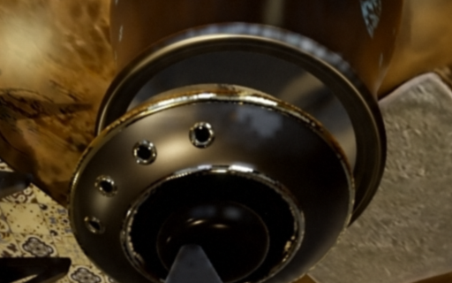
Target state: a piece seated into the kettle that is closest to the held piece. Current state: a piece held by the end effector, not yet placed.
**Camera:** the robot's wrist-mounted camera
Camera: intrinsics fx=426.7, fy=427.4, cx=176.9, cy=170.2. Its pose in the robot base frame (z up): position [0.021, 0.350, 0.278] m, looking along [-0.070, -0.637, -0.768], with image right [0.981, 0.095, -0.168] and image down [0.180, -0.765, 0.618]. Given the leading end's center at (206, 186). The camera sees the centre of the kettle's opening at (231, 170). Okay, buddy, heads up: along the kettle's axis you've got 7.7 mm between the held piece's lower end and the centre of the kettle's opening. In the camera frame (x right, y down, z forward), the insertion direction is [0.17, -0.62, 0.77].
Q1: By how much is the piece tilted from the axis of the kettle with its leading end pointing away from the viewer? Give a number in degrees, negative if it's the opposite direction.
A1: 1
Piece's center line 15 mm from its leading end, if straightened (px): (200, 220)
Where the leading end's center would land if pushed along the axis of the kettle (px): (209, 170)
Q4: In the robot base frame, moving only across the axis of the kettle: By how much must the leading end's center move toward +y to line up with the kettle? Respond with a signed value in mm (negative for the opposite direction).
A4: 1.5
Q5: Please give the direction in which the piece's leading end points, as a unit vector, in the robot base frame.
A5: [-0.18, -0.03, -0.98]
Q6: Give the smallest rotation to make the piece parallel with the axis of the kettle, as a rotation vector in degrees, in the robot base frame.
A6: [2, -10, 0]
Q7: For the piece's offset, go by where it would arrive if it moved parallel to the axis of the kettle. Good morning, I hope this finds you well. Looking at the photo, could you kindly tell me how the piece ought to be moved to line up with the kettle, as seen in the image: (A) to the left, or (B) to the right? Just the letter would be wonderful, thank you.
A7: B
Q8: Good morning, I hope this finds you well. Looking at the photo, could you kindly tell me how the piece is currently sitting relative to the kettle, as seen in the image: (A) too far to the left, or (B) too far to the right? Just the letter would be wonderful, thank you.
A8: A
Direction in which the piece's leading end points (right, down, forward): [-0.01, -0.62, 0.79]
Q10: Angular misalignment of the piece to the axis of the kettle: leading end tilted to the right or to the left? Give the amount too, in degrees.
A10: 10° left
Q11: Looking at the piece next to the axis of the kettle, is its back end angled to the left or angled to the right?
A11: Right
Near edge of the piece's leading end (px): (219, 81)
